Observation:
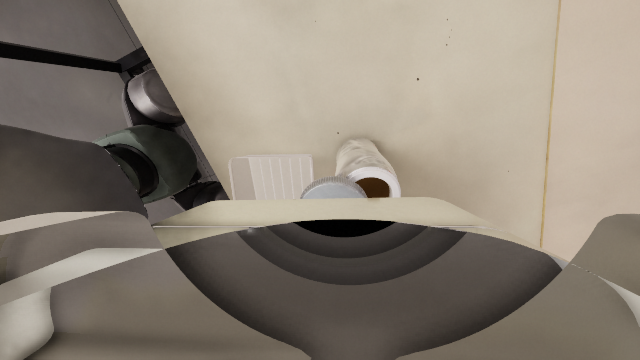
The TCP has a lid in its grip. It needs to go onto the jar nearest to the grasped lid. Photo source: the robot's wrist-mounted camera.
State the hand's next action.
Tilt the lid's tail end 3° towards the camera, pivoting on its leading end. Shift the lid 26.2 mm right and 2.5 mm towards the camera. Then slide it straight on.
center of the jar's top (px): [369, 198]
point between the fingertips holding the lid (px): [332, 205]
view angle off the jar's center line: 29°
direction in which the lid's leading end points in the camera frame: [0.09, -0.43, 0.90]
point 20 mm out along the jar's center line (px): [373, 213]
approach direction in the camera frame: [0.10, -0.38, 0.92]
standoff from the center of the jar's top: 3.5 mm
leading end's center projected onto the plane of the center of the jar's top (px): [333, 204]
